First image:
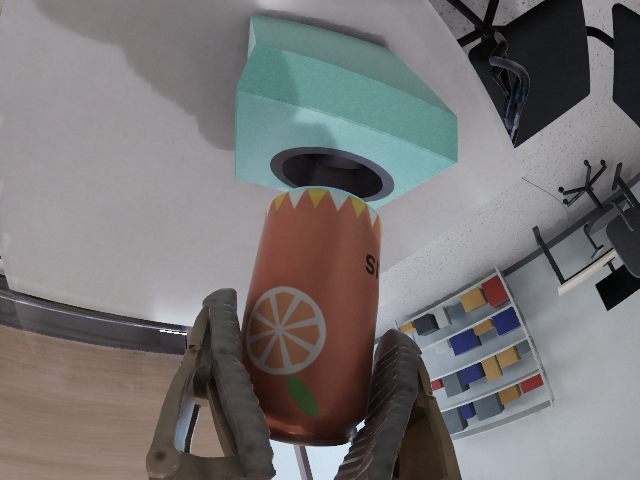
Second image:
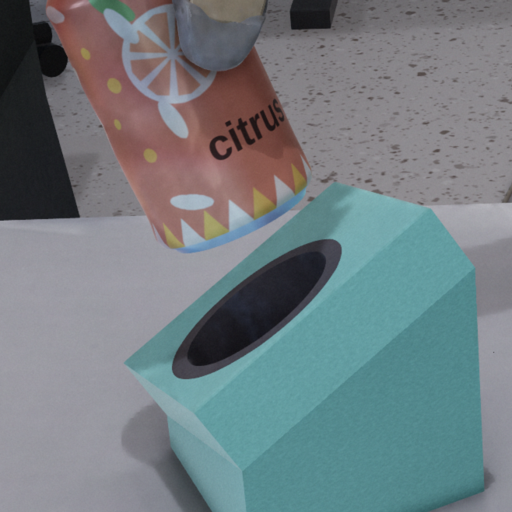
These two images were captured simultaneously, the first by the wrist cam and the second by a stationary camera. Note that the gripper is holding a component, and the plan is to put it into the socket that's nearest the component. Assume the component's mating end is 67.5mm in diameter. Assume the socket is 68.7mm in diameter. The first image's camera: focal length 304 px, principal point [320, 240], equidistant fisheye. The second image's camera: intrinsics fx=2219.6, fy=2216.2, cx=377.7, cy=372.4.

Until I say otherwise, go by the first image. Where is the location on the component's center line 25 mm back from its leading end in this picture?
[318, 251]

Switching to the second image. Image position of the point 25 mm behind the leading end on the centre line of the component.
[215, 166]

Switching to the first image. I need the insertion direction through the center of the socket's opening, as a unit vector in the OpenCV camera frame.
[0.19, -0.96, 0.20]

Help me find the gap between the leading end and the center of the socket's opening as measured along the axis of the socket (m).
0.0294

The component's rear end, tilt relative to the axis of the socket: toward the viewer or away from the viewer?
Toward

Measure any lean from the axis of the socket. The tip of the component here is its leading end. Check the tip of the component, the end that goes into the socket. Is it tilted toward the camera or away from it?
Away from it

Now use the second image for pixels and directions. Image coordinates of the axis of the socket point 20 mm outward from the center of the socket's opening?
[225, 270]

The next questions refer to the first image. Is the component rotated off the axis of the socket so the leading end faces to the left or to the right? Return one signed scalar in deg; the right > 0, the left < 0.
-3

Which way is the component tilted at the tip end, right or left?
Left

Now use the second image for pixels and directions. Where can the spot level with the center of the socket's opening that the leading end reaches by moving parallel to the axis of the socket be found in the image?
[286, 277]

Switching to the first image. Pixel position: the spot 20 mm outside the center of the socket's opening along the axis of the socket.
[326, 206]

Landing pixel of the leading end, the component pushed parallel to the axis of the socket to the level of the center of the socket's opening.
[333, 167]

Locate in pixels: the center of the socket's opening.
[331, 179]

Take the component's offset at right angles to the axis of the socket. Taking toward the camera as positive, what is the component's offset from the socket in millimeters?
18.2 mm

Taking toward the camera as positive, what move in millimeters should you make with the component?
-18.2 mm

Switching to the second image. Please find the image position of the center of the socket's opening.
[256, 308]

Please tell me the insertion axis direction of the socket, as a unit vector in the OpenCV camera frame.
[0.58, 0.74, 0.35]

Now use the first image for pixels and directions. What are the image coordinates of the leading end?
[324, 212]

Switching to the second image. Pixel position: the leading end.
[242, 222]

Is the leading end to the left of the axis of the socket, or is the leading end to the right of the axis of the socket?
Right

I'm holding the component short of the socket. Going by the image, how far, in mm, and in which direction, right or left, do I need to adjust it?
16.9 mm, left

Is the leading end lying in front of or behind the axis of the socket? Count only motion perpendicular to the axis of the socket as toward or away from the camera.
Behind
